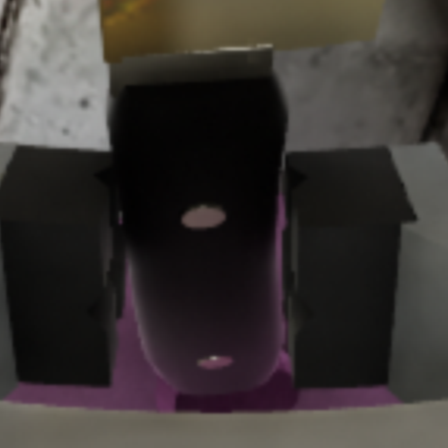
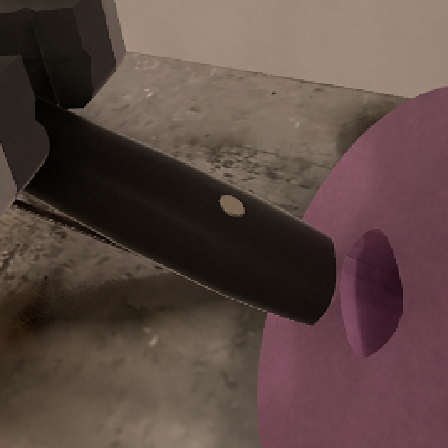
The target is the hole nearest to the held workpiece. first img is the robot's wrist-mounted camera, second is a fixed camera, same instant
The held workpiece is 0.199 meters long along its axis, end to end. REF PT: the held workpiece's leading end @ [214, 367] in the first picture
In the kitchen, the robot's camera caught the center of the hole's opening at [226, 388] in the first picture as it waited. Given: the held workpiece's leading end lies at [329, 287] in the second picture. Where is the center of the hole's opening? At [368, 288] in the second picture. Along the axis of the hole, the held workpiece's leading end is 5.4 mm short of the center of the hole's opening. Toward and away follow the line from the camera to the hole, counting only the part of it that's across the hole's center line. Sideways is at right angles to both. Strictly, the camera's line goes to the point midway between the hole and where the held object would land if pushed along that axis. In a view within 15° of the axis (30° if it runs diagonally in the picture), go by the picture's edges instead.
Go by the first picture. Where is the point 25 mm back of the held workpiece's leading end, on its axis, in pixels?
[211, 305]

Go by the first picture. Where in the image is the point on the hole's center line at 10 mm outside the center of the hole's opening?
[216, 373]

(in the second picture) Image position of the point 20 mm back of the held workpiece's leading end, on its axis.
[213, 229]

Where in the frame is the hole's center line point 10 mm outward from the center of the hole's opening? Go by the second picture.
[311, 263]

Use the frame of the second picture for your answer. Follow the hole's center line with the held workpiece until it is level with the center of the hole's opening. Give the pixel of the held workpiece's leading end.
[360, 301]

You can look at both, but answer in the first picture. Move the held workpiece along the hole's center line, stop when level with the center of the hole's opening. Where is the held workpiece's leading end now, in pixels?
[220, 375]

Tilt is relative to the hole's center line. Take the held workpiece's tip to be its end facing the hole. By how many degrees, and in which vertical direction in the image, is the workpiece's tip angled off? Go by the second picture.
2° down

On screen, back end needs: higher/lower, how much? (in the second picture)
Lower, 2°

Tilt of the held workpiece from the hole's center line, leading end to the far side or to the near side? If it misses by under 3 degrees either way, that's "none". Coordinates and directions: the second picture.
Near side

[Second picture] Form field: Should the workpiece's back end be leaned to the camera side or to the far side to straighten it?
The back end should be leaned 8° to the camera side.

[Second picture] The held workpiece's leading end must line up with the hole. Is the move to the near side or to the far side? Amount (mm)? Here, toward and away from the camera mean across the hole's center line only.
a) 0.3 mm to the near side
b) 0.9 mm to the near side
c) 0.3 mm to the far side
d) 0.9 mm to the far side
b

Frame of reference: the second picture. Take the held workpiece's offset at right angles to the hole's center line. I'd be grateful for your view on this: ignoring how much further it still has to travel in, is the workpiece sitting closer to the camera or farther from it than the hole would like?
farther

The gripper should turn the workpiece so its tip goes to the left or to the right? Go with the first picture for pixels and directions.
So the tip goes to the right.

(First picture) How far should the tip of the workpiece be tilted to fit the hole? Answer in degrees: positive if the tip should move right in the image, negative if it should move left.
+9°

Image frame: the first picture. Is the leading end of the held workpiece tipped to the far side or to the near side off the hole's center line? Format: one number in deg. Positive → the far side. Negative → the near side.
0
